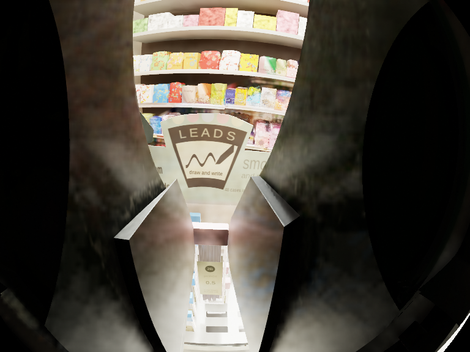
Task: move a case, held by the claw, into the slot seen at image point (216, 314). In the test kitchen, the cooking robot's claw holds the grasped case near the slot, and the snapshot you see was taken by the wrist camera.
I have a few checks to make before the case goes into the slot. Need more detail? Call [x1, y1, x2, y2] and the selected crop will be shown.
[170, 220, 280, 330]
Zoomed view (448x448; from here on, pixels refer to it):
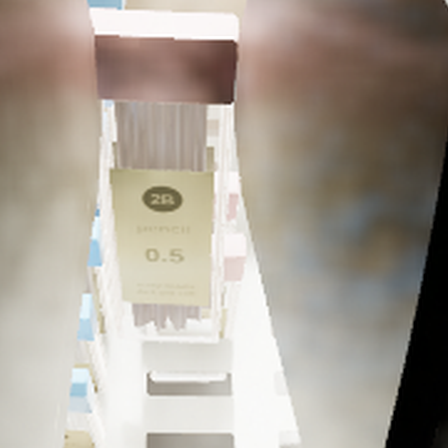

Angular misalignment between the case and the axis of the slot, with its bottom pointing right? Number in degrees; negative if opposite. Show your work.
Bottom at (167, 330)
50 mm back along its center line: (162, 156)
If it were straight, that would be at (166, 193)
The difference has a component of 5.7 px left
At about 7.59 px/mm, that's 5.7 / 7.59 = 0.8 mm
Its rear end leans asin(0.8 / 50) = 1° that way, so its bottom points right
Final answer: 1

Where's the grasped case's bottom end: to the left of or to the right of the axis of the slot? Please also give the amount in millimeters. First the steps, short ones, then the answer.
Bottom at (167, 330), slot at (189, 384)
Gap along the axis ≈ 25.5 mm
Pushed straight in, it lands at (168, 372)
Its miss has a component of 21.0 px left
Scale that way ≈ 4.89 px/mm
Offset = 21.0 / 4.89 = 4.3 mm
Final answer: left, 4.3 mm

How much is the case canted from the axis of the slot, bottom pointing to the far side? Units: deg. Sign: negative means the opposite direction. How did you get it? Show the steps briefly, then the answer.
If it were straight, the case would be seen about 21° from end-on
It's seen about 29° from end-on
Its rear end leans 29 - 21 = 8° to the far side, so its bottom points to the near side
Final answer: -8

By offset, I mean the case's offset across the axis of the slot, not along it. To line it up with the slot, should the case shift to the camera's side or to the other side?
the camera's side

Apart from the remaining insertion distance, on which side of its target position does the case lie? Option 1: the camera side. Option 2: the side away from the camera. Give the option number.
2

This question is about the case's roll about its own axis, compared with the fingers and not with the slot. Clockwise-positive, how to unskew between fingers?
-3°

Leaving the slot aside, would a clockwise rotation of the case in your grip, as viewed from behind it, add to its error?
Yes

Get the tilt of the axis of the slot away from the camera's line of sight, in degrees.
17°

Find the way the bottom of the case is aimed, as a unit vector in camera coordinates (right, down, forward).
[-0.07, 0.92, 0.39]

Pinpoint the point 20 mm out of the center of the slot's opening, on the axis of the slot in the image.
(191, 354)
